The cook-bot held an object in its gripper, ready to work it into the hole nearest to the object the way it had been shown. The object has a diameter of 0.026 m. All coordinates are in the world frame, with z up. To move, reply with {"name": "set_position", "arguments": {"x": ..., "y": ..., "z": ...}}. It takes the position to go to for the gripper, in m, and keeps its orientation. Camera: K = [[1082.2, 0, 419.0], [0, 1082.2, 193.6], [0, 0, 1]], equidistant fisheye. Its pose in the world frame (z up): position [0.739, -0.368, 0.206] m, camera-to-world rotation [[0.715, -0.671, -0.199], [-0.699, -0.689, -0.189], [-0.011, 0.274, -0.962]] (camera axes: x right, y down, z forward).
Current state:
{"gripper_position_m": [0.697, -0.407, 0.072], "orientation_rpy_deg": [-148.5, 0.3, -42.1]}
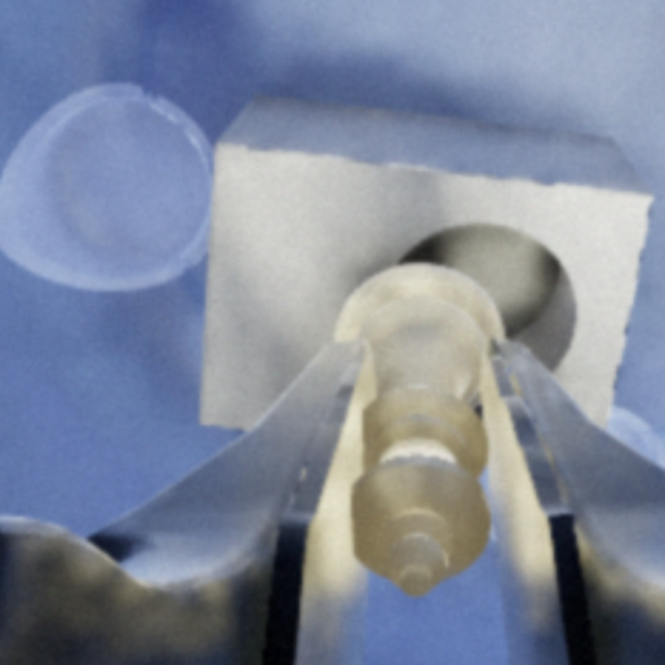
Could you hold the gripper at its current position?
{"name": "set_position", "arguments": {"x": 0.697, "y": -0.407, "z": 0.072}}
